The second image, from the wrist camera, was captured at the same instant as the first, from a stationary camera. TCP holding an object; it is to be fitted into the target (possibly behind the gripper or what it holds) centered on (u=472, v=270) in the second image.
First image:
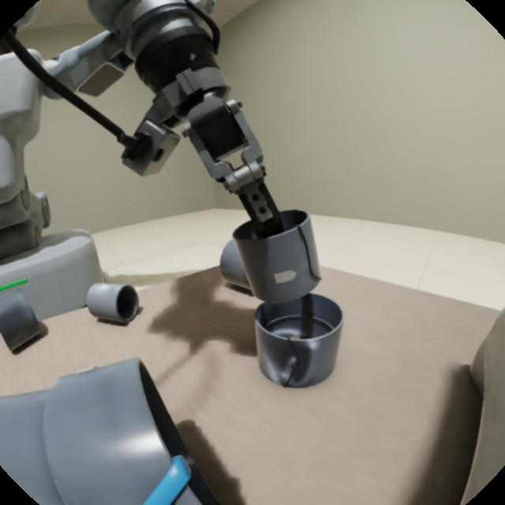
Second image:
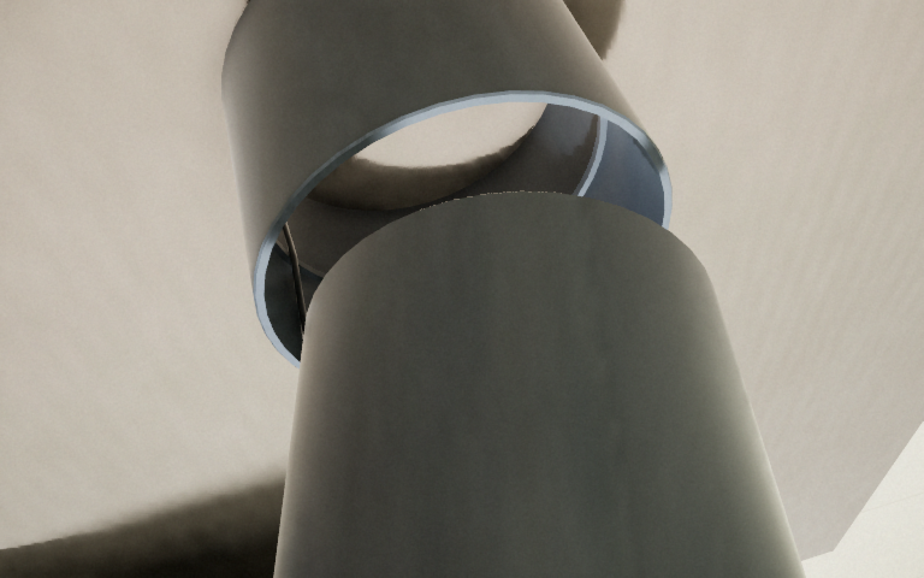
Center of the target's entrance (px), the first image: (299, 312)
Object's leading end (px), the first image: (286, 281)
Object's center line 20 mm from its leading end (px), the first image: (282, 263)
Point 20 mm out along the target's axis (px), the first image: (299, 294)
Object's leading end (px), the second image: (511, 342)
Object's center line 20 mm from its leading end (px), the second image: (520, 441)
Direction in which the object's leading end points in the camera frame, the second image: [-0.03, -0.73, 0.68]
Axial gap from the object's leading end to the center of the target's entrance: 30.4 mm
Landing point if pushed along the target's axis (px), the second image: (463, 220)
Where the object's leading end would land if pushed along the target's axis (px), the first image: (287, 307)
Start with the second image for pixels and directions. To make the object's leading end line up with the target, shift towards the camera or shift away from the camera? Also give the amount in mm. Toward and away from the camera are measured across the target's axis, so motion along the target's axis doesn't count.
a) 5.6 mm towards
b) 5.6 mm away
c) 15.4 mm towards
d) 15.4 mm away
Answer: d
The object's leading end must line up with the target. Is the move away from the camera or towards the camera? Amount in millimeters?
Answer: 15.4 mm away
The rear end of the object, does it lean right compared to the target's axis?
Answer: No
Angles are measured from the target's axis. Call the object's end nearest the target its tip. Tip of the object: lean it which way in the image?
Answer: Left
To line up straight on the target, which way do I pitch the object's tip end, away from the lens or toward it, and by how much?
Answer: Toward the lens, 7°
